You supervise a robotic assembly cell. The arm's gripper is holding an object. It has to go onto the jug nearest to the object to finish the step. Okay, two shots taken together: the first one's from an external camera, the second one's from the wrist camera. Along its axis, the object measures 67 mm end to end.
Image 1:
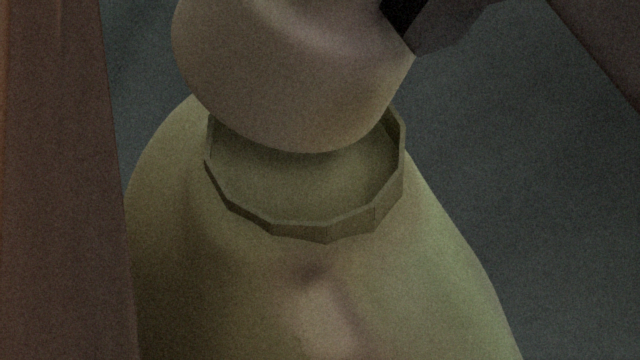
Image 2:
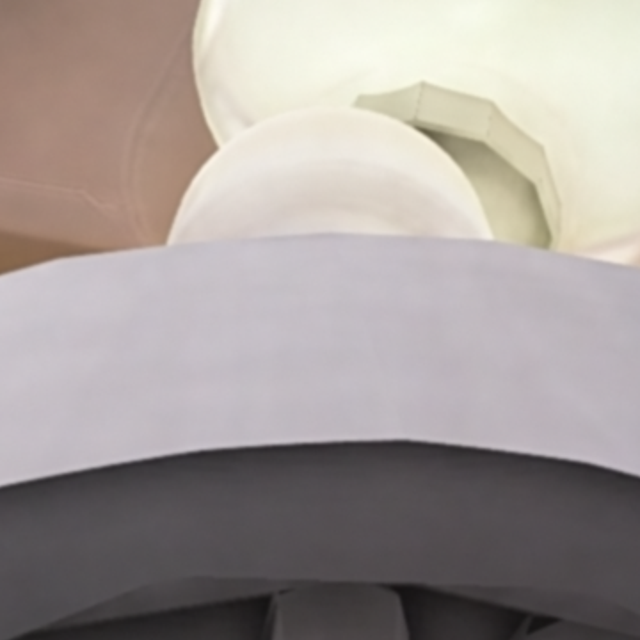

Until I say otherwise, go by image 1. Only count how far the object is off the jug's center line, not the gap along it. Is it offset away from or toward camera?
Away
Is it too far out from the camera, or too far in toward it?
Too far out from the camera, 14 mm.
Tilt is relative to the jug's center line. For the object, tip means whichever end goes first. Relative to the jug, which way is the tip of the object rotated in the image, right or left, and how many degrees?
Left, 21.6 degrees
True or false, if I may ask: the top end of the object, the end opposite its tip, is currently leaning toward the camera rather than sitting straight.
False
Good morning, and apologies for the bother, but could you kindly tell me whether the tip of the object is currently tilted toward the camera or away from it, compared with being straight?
Toward
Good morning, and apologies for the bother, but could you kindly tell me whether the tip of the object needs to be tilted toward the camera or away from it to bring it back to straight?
Away
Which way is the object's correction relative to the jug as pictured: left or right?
Right
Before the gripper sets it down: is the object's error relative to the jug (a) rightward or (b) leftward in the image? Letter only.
b
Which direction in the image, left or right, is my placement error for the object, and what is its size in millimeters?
Left, 6 mm
